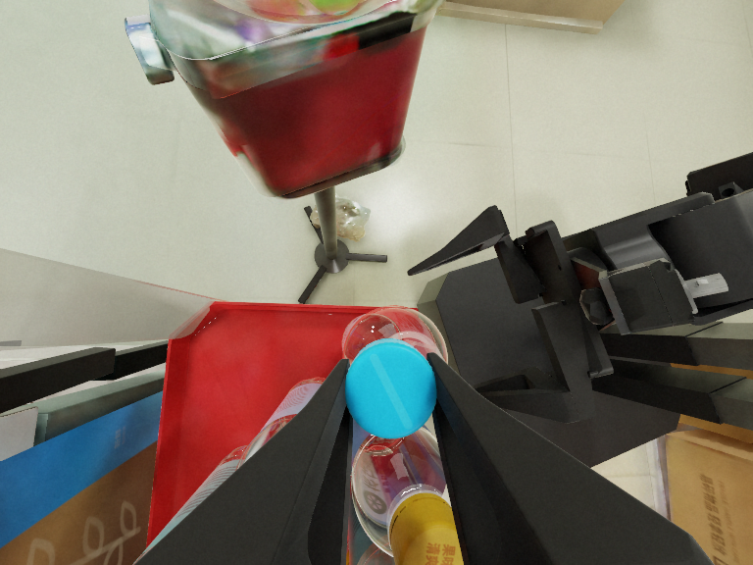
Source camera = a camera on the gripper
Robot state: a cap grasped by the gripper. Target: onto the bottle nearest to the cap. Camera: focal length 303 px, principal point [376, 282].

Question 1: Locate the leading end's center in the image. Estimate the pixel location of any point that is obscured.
[389, 378]
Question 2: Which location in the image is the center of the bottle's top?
[419, 372]
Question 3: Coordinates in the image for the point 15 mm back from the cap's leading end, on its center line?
[390, 387]
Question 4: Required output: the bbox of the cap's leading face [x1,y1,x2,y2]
[349, 338, 429, 420]
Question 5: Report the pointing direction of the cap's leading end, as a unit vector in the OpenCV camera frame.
[0.02, 0.14, 0.99]
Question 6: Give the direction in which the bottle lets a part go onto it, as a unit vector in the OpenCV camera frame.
[-0.12, 0.14, 0.98]
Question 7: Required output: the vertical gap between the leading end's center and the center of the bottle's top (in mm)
6
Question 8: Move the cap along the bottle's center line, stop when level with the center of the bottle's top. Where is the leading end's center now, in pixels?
[386, 375]
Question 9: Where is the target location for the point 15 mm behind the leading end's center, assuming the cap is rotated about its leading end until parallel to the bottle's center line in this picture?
[396, 386]
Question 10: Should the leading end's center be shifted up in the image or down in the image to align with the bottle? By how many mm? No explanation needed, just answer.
1 mm up
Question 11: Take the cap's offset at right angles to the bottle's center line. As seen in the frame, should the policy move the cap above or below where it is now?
Above
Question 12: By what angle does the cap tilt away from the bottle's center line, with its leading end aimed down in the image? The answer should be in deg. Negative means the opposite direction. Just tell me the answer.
-0.1
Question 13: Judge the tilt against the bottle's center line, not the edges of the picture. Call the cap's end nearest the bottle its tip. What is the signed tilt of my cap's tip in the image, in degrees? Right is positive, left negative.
7.8°
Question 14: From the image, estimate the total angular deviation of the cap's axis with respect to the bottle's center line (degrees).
7.8
